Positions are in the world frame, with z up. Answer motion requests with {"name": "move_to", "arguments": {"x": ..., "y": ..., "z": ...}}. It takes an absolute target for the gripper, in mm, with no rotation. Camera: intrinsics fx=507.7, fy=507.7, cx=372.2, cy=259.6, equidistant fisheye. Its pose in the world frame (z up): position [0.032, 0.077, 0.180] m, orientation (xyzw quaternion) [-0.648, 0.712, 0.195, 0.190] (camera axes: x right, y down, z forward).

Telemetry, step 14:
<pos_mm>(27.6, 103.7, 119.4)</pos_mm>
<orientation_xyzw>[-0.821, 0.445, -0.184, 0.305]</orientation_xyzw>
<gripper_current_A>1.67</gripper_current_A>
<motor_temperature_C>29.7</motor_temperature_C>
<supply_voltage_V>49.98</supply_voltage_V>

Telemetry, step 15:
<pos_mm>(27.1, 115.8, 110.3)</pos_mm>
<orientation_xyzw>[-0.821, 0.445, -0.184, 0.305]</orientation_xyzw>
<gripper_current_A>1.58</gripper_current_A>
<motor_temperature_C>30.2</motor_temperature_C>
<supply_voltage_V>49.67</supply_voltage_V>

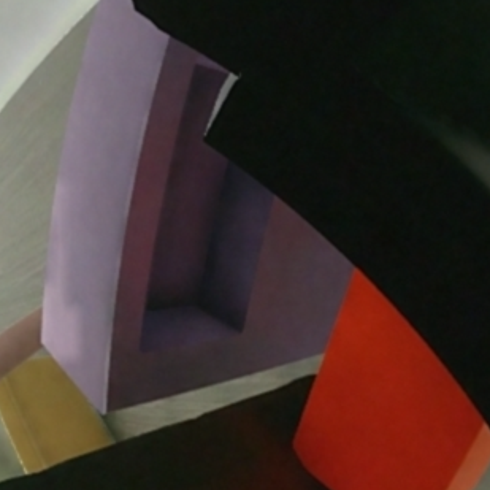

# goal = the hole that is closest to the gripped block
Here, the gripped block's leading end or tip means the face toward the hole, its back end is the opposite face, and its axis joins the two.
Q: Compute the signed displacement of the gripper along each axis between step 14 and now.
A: (-0.5, 12.1, -9.1)
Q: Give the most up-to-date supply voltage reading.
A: 49.67 V
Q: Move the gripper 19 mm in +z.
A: {"name": "move_to", "arguments": {"x": 27.1, "y": 115.8, "z": 129.3}}
